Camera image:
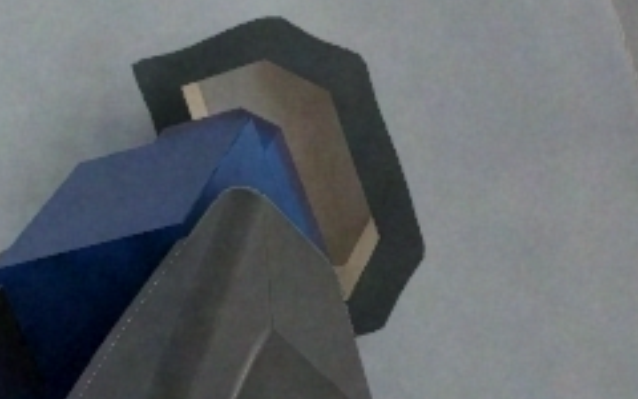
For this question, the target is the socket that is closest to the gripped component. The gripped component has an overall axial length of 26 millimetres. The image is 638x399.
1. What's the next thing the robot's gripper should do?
Tilt the gripped component's tail end 11° right and 12° toward the top of the picture, pivoting on its leading end. Shift the gripped component 1.9 mm right and 1.0 mm toward the top of the picture. Then guide it straight in.
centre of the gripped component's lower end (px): (258, 224)
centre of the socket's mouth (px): (288, 189)
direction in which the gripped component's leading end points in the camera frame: [0.33, -0.31, 0.89]
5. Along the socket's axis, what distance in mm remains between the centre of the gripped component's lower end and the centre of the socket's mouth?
Unclear when looking along the axis: probably 2 to 16 mm. A side view would settle it.
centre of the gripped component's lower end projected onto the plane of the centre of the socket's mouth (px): (262, 202)
